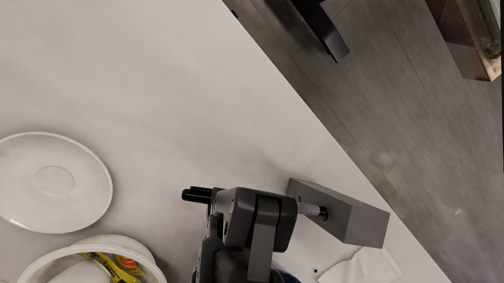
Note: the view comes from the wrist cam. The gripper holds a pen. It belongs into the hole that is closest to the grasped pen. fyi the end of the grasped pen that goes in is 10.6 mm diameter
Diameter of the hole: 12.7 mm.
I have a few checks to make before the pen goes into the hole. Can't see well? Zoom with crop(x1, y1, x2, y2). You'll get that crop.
crop(270, 160, 370, 260)
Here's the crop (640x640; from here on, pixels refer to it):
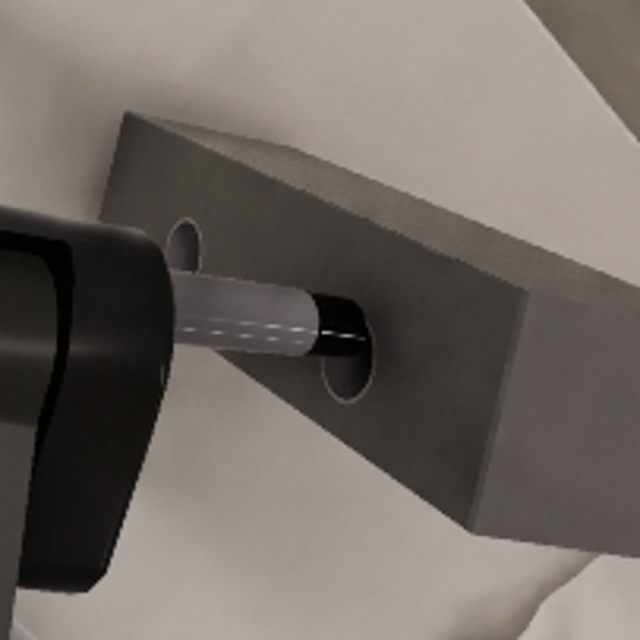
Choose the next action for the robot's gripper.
Tilt the pen's tail end 2.9° toward the top of the picture and 3.1° away from the viewer, pivoting on its leading end. Shift the pen 4.2 mm toward the bottom of the picture and 1.8 mm away from the viewer. Then slide it straight in.
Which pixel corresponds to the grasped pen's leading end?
[349, 328]
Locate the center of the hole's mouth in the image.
[347, 356]
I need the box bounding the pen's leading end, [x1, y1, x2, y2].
[331, 298, 369, 358]
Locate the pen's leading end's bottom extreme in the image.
[348, 358]
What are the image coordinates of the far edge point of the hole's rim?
[323, 351]
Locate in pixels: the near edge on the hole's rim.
[373, 361]
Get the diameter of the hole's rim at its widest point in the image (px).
85
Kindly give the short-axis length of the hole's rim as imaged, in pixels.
50
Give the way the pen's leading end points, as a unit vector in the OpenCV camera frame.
[0.92, 0.20, 0.34]
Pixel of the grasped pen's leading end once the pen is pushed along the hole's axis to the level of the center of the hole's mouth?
[357, 329]
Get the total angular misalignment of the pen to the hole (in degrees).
4.2
